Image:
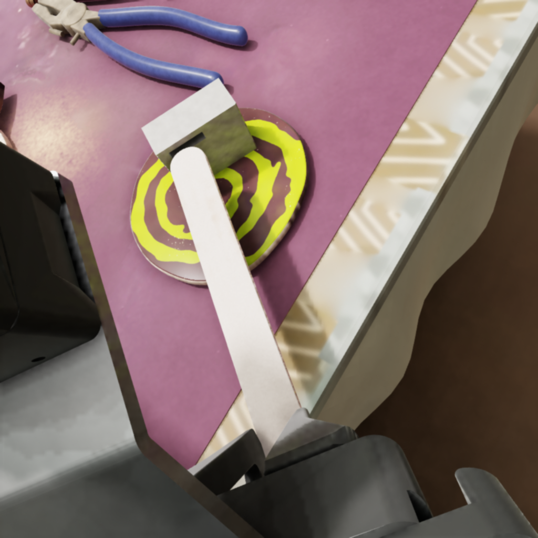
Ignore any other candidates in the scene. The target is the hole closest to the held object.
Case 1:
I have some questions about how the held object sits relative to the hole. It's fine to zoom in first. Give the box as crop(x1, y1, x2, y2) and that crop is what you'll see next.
crop(120, 90, 290, 260)
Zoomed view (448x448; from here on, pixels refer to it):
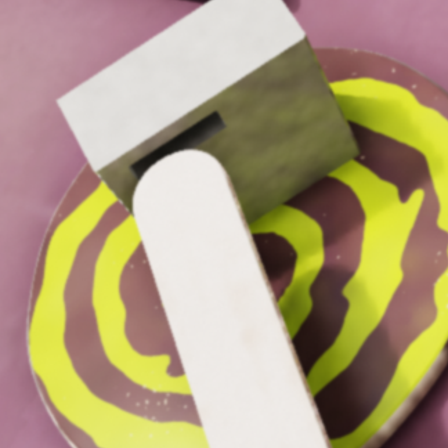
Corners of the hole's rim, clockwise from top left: (127, 167), (216, 109), (227, 126), (139, 183)
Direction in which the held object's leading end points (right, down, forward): [-0.34, -0.84, 0.42]
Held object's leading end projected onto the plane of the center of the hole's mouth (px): (161, 147)
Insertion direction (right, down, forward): [-0.46, -0.78, 0.42]
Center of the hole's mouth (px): (177, 146)
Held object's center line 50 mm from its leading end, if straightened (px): (276, 348)
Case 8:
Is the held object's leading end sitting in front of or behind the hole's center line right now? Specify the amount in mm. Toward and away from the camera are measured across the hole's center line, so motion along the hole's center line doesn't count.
In front, 2.0 mm
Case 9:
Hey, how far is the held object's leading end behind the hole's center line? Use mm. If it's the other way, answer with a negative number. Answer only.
-2.0
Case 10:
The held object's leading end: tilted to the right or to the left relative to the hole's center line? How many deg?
Right, 8°
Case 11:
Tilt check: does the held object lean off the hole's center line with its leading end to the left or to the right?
Right
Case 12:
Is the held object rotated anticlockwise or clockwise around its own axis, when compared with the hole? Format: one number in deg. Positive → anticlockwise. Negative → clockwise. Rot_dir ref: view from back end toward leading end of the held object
2
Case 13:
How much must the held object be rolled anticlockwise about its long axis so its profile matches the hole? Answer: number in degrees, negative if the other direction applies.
-2
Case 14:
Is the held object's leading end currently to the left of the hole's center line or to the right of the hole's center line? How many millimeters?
Left, 2.9 mm
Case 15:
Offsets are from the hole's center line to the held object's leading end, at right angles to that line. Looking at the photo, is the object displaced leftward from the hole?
Yes
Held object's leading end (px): (169, 161)
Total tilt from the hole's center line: 8°
